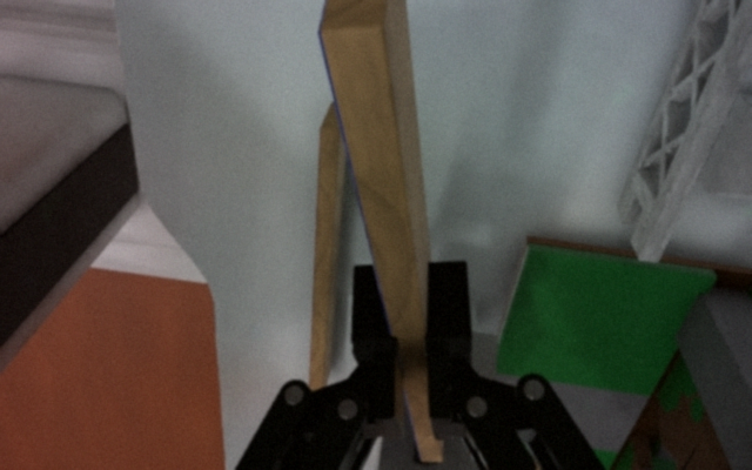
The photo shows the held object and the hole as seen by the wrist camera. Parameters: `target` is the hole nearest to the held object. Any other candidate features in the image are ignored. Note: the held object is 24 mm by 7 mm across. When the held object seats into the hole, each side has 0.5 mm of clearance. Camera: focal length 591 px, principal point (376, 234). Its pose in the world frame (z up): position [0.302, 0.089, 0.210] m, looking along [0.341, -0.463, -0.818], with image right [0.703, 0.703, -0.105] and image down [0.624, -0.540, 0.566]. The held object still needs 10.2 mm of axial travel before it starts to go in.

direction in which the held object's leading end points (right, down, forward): [0.13, 0.59, 0.80]

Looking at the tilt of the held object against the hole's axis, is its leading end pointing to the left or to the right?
right

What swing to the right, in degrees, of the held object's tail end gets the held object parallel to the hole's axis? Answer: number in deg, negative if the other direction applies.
8.8
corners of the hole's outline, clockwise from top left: (421, 384), (444, 388), (437, 466), (412, 462)

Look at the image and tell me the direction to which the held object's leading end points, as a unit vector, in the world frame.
[0.73, -0.60, -0.33]
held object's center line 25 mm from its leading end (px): (427, 392)

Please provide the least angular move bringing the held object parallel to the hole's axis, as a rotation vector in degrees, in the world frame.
[6, 13, -9]
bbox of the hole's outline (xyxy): [412, 384, 444, 466]
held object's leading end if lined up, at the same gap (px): (432, 422)

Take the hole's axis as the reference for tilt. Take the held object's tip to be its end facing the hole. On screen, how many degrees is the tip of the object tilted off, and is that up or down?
14.4°, down

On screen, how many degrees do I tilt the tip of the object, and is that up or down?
14.4°, up
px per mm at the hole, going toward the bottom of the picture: 3.2
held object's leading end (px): (432, 422)

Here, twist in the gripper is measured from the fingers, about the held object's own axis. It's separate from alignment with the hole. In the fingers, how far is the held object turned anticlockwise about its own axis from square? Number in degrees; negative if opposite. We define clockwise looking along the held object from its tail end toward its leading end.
-2.8

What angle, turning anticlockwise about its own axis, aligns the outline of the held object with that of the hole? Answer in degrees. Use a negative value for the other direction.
-4.6

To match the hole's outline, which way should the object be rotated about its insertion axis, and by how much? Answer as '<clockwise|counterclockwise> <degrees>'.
clockwise 4.6
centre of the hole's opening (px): (429, 424)
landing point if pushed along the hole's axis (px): (428, 425)
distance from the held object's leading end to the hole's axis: 0 mm
